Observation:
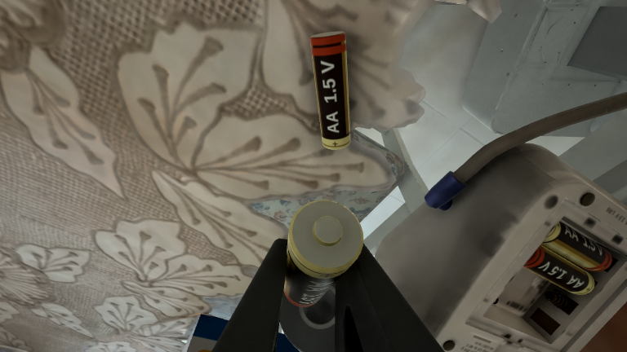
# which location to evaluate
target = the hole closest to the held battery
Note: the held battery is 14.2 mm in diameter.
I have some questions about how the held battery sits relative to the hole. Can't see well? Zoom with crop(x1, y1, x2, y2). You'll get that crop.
crop(250, 200, 400, 350)
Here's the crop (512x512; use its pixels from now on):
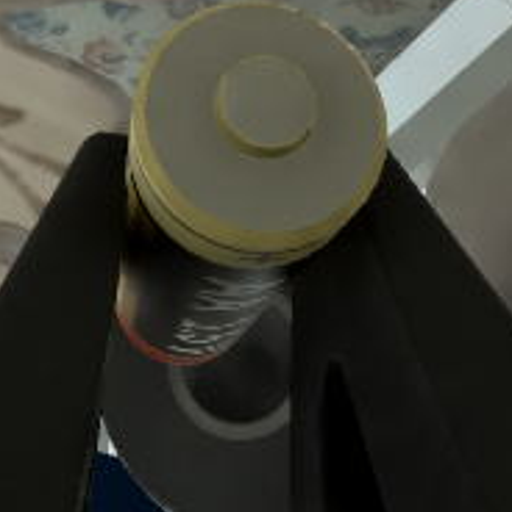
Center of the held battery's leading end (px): (183, 288)
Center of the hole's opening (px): (239, 355)
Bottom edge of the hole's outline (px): (240, 424)
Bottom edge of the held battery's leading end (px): (181, 366)
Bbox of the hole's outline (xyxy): [179, 292, 299, 423]
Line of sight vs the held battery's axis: 12°
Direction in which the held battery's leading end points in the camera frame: [-0.12, 0.56, 0.82]
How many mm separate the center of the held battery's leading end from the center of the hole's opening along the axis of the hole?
Unclear from nearly end-on: about 18 to 31 mm. A side view would settle it.
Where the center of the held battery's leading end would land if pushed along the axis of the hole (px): (196, 351)
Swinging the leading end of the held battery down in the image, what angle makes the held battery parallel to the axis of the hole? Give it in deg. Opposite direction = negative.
4
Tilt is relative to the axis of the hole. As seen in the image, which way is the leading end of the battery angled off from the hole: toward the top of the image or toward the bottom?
top
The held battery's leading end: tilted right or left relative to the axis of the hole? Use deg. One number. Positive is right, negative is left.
-9
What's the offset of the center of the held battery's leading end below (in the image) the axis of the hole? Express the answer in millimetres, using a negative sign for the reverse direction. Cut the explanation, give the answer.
-0.4
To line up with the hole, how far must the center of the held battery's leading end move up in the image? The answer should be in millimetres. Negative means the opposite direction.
-0.4
